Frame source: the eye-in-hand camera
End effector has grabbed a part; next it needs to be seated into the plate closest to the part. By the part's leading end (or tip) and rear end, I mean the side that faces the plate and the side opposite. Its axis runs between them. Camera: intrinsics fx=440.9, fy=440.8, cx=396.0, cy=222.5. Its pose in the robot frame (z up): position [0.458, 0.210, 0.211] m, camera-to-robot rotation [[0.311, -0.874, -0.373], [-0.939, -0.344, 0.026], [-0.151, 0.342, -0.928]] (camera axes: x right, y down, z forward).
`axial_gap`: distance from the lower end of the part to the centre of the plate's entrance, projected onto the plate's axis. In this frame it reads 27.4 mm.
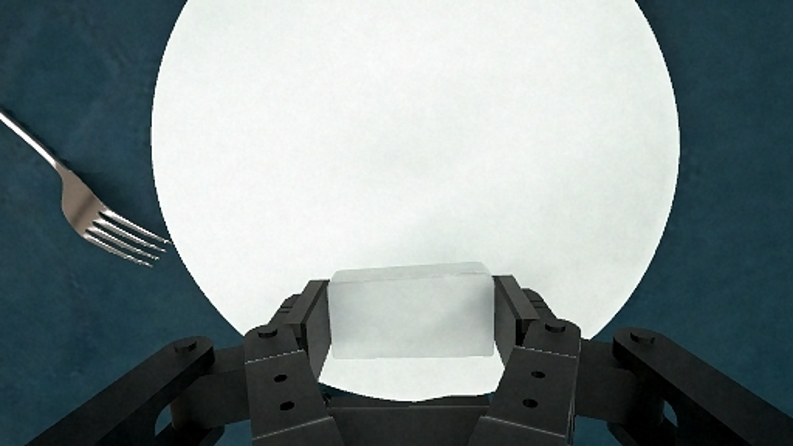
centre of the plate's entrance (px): (392, 193)
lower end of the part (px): (411, 302)
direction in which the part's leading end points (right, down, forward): [0.03, -0.25, 0.97]
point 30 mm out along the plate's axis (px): (378, 218)
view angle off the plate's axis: 19°
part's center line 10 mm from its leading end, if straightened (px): (407, 317)
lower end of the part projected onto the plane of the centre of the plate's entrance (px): (419, 269)
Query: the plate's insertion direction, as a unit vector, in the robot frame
[0.00, 0.00, -1.00]
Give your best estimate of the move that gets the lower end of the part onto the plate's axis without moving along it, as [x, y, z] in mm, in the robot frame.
[27.6, 21.0, 0.0]
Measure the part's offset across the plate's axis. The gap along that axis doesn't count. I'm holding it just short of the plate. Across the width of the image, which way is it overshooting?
To the right.
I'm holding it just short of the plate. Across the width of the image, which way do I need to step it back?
To the left.
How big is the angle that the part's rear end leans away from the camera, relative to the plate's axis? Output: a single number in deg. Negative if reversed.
-7
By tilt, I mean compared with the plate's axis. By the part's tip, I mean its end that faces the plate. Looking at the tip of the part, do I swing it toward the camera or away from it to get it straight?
Toward
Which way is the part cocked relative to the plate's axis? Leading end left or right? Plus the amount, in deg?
left, 5°
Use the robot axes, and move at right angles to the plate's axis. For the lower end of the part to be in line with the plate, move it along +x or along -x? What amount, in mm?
+x, 28 mm
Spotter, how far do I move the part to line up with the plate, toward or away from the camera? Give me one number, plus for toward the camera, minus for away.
+28 mm
